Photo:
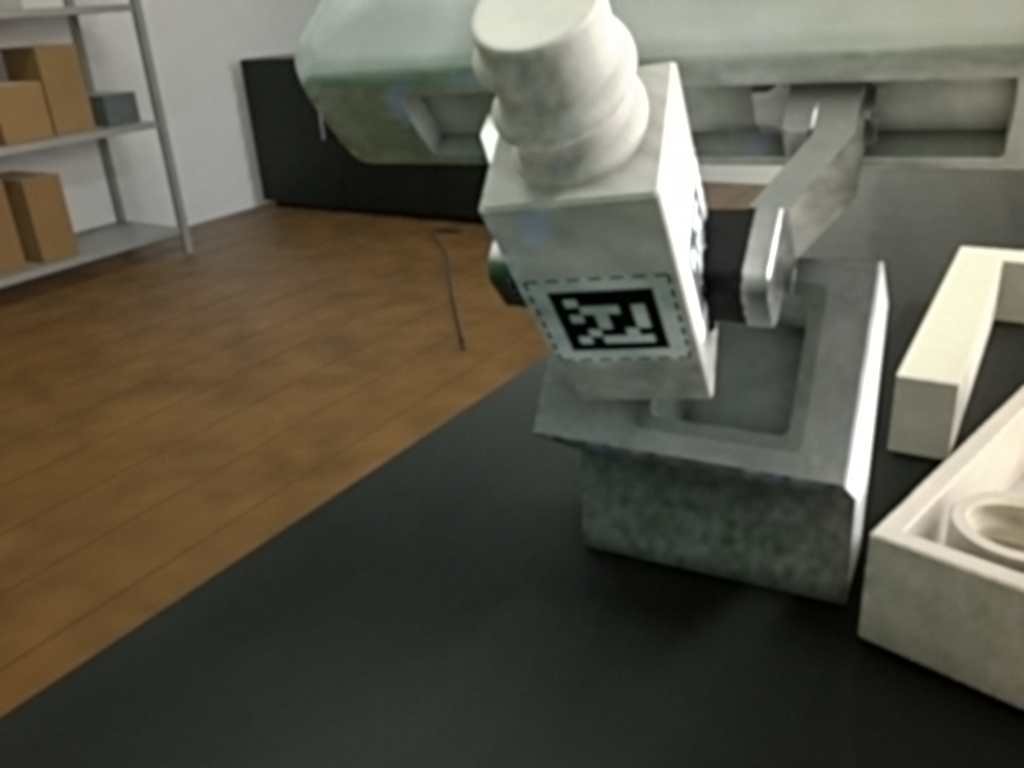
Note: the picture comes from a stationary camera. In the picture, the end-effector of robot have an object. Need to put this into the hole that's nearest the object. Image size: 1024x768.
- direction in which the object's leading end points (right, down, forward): [0.31, 0.51, 0.80]
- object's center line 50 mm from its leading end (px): (595, 186)

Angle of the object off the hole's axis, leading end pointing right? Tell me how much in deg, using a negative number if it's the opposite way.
-5

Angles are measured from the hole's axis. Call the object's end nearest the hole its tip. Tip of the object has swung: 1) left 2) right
1
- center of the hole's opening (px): (727, 357)
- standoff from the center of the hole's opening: 20.9 mm
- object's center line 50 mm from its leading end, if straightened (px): (568, 275)

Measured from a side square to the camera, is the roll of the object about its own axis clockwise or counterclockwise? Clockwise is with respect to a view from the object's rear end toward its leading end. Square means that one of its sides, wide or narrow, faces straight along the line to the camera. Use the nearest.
clockwise

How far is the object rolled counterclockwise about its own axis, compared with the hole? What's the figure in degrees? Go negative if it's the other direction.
10

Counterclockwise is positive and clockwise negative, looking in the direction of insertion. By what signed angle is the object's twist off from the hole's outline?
+10°

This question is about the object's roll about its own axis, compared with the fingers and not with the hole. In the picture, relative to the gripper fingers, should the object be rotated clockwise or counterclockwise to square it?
It should be rotated clockwise.

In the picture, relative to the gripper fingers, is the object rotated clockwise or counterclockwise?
It's rotated counterclockwise.
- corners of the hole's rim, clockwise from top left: (672, 285), (811, 296), (787, 436), (648, 415)
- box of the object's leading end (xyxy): [573, 283, 720, 401]
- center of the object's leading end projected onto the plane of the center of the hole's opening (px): (671, 361)
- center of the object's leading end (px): (647, 342)

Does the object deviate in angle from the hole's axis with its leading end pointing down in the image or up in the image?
down

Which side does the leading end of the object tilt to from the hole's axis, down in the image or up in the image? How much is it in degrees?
down, 20°
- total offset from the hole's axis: 13.6 mm
